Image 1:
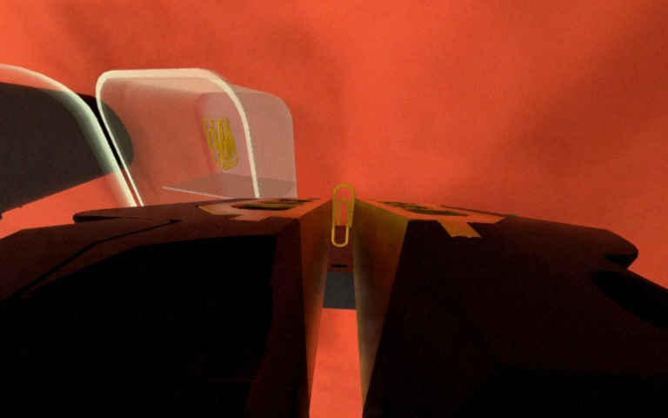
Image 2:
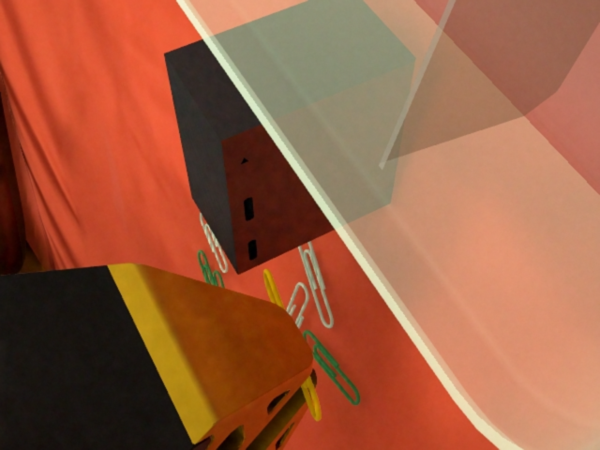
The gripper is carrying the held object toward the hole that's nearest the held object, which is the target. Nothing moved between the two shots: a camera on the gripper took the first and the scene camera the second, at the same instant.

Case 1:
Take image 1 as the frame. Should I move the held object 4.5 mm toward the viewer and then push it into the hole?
Not yet. That move goes the wrong way. Tilt the held object's rear end 10.0° away from the viewer, pivoting on its leading end. Shift the held object 4.5 mm away from the viewer. Then push it straight in.
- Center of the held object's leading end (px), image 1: (339, 246)
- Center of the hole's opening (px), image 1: (339, 265)
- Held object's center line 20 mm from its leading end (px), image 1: (341, 214)
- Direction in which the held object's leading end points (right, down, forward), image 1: [-0.02, 0.80, 0.60]
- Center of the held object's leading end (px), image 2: (265, 271)
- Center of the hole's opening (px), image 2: (248, 209)
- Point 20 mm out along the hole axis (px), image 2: (290, 274)
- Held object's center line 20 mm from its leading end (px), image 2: (294, 351)
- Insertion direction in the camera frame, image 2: [-0.49, -0.72, 0.49]
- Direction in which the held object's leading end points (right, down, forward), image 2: [-0.33, -0.79, 0.52]
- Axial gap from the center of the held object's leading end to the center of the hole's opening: 16.5 mm
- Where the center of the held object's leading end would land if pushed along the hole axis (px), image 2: (231, 217)
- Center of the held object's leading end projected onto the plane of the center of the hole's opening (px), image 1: (338, 271)

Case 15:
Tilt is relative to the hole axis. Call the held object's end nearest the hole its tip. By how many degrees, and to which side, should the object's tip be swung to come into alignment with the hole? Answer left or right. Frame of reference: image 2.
9.9 degrees, left

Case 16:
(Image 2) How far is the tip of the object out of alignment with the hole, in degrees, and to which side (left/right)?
9.9 degrees, right
